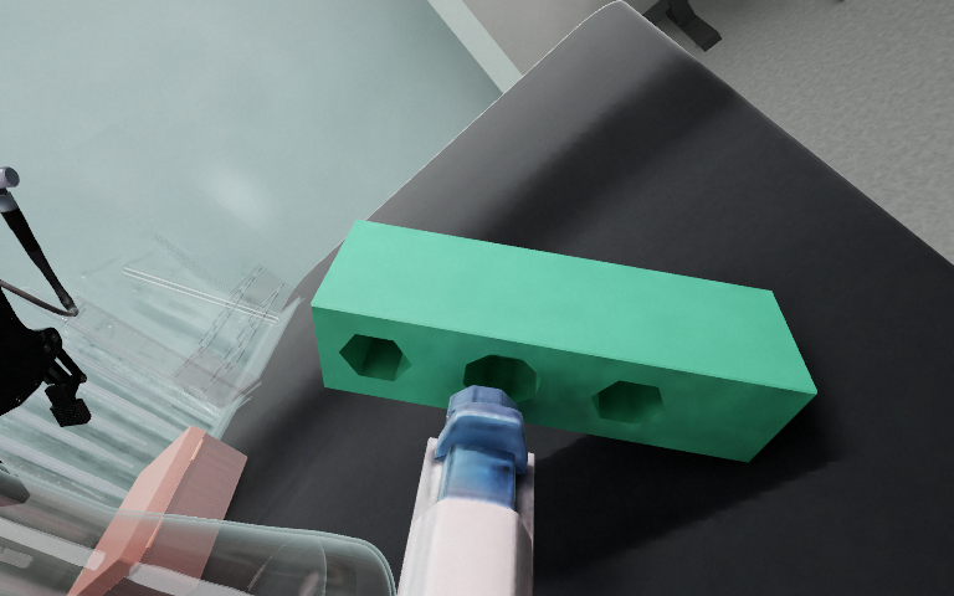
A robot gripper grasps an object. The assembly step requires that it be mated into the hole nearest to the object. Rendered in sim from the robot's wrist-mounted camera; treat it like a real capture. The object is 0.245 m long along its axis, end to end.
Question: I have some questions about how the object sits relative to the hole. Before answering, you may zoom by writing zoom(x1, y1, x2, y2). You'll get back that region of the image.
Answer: zoom(340, 276, 660, 596)
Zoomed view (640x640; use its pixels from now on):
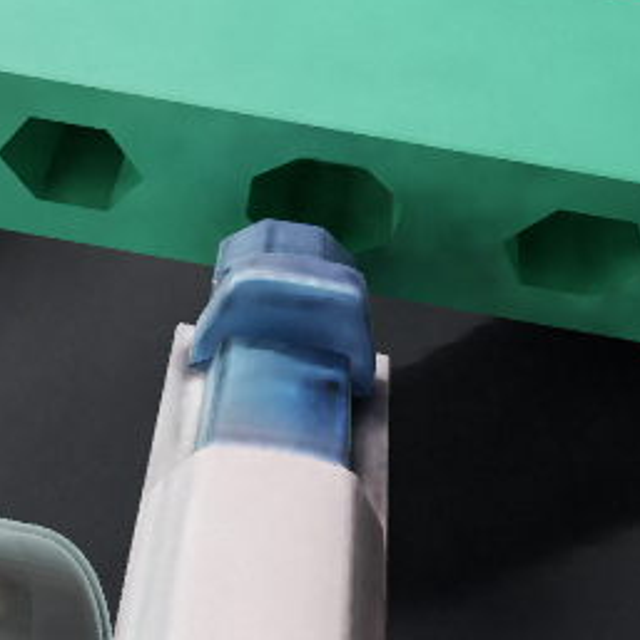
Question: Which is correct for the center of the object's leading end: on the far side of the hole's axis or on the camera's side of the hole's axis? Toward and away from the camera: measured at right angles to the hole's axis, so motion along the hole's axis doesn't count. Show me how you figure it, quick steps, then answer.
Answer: Leading end at (285, 266), hole at (322, 210)
Gap along the axis ≈ 4.7 mm
Pushed straight in, it lands at (290, 236)
Its miss has a component of 30.3 px away from the camera
Scale that way ≈ 4.73 px/mm
Offset = 30.3 / 4.73 = 6.4 mm
=> Far side
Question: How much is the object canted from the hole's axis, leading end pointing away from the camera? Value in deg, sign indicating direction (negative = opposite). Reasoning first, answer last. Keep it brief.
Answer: If it were straight, the object would be seen about 56° from end-on
It's seen about 49° from end-on
Its back end leans 56 - 49 = 7° towards the camera, so its leading end points away from the camera
=> 7
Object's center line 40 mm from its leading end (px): (251, 589)
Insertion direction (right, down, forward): [0.13, -0.67, 0.73]
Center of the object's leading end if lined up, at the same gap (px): (318, 240)
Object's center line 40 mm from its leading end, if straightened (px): (236, 607)
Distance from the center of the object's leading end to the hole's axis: 7.4 mm
